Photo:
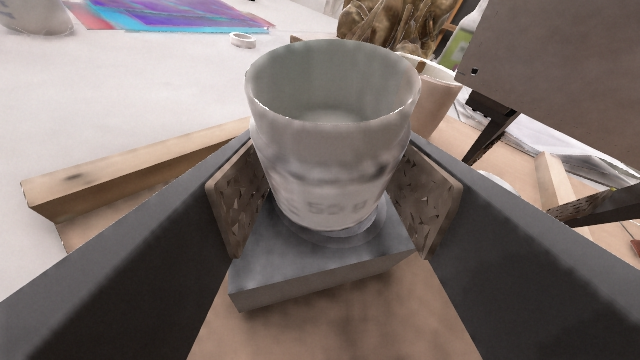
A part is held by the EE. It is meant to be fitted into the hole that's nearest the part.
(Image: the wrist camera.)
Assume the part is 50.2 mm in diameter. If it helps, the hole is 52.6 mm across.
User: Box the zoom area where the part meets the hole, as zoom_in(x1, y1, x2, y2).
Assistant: zoom_in(130, 0, 460, 330)
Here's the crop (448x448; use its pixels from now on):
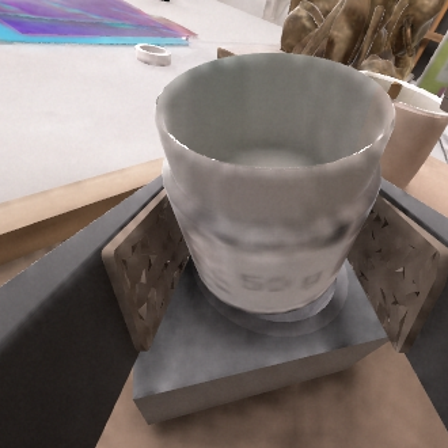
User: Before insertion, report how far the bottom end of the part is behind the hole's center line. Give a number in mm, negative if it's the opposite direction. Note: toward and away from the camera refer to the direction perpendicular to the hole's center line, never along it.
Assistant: -5.0
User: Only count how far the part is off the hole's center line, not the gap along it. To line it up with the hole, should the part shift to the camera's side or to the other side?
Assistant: the other side
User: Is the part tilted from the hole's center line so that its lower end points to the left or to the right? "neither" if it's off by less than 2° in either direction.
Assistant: Right
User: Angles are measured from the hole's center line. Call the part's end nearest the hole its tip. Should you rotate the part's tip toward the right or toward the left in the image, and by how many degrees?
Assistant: Toward the left, 10°
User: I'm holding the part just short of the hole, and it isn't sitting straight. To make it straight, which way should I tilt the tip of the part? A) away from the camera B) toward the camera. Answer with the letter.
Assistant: B
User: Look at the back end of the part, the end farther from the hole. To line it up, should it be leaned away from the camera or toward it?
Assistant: Away
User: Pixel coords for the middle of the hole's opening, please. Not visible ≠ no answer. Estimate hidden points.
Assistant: (272, 258)
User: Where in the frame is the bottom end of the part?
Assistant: (267, 246)
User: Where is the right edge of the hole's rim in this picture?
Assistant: (336, 283)
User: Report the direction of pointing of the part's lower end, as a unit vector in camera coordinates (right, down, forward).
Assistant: [0.01, 0.58, 0.81]
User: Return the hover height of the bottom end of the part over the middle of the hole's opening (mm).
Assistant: 10.1
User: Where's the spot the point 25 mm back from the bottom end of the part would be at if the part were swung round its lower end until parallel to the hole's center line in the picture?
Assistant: (288, 189)
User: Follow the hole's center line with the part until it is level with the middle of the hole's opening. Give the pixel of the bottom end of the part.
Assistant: (260, 264)
